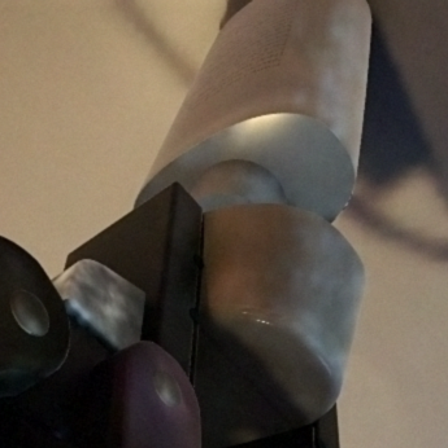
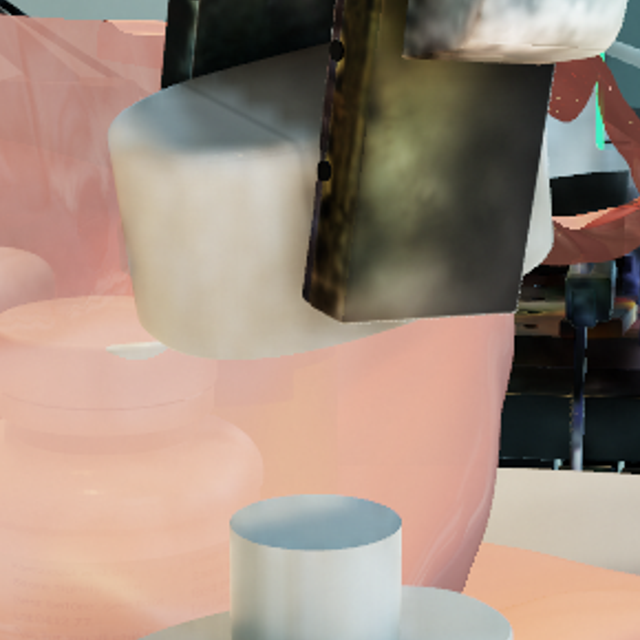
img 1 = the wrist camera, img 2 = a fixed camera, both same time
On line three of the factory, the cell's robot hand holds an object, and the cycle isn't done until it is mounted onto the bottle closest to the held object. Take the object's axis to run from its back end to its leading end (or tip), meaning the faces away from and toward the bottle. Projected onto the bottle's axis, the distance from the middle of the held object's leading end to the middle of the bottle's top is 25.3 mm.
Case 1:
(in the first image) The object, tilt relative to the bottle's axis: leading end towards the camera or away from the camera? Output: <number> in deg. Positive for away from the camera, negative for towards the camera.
-13
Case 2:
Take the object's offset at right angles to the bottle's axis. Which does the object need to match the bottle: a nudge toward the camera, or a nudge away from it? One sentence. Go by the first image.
It needs a nudge away from the camera.
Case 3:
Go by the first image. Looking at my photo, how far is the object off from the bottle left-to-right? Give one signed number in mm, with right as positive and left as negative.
+1.6 mm
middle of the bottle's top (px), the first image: [227, 239]
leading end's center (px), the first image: [222, 289]
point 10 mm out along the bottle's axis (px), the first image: [218, 268]
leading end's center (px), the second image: [352, 275]
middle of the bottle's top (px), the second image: [316, 520]
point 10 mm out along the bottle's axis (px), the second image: [316, 430]
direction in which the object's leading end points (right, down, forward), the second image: [0.04, 0.87, 0.49]
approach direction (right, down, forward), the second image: [-0.05, 0.96, 0.29]
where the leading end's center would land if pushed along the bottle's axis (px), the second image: [349, 503]
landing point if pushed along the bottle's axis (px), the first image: [245, 210]
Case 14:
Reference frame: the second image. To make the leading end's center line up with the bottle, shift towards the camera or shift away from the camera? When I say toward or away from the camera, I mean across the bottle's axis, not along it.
towards
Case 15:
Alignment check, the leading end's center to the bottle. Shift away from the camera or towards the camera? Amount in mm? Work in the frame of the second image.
towards, 5.7 mm
